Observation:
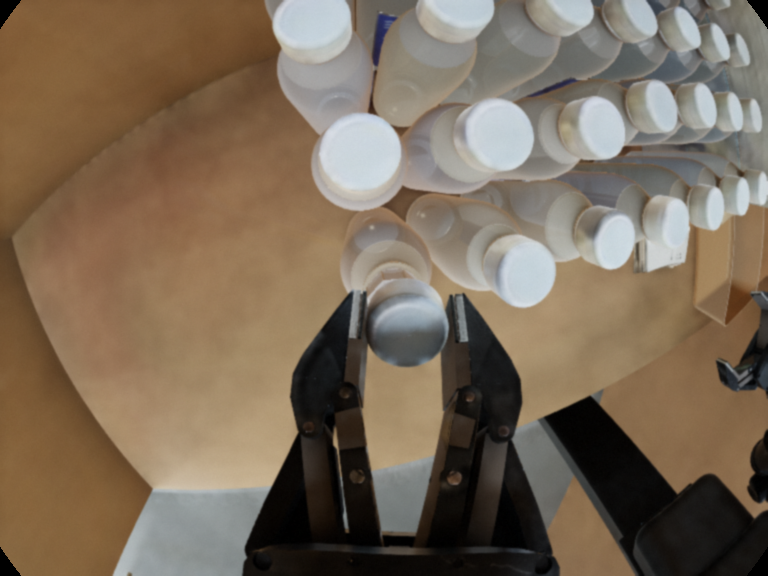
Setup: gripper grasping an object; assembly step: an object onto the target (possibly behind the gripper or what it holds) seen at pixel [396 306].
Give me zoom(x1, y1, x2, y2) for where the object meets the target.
zoom(340, 240, 490, 390)
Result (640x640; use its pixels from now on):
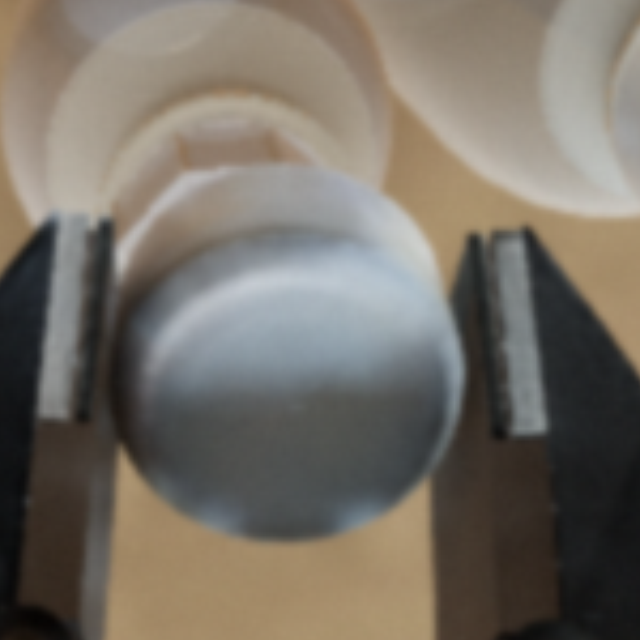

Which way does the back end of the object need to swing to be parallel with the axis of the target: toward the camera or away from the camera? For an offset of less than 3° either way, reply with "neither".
neither

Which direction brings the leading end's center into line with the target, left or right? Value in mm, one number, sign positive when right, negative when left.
-2.7

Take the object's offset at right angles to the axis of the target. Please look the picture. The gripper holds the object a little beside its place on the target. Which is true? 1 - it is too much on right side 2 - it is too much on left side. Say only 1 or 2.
1

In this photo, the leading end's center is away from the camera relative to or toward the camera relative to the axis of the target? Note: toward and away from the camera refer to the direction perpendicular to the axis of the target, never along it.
Away

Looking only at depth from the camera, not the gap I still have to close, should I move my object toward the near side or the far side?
Toward the near side.

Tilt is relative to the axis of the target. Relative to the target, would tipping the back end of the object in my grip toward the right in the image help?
Yes

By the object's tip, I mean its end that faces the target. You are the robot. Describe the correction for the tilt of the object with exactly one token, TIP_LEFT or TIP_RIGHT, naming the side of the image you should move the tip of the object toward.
TIP_LEFT
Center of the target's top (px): (241, 285)
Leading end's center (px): (280, 314)
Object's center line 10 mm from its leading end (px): (284, 362)
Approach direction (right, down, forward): [-0.08, -0.32, 0.94]
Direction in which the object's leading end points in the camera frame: [0.02, -0.37, 0.93]
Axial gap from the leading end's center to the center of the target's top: 4.5 mm
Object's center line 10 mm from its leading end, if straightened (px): (295, 357)
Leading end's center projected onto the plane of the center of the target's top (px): (274, 297)
